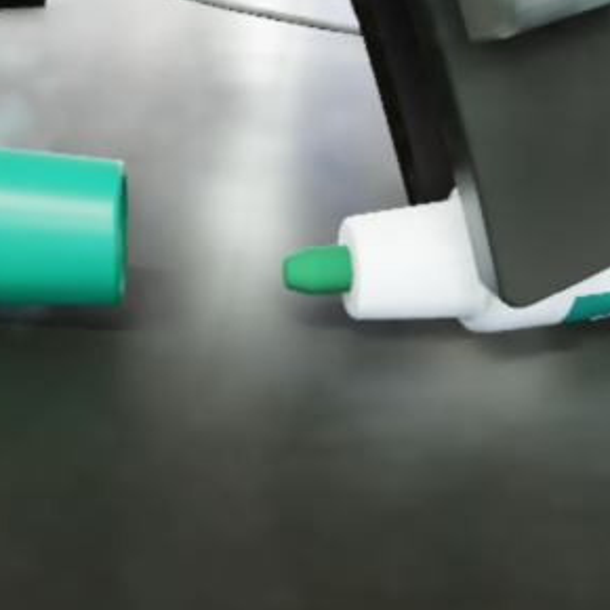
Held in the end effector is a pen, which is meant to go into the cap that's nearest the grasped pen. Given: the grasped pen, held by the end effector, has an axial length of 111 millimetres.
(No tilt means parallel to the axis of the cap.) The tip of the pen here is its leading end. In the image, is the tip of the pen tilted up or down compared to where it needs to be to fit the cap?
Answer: down
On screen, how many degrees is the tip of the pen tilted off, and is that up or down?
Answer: 4.7°, down
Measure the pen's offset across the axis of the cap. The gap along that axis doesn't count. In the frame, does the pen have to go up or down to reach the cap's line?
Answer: It has to go up in the frame.
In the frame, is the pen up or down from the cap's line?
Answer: It's down from the line in the frame.
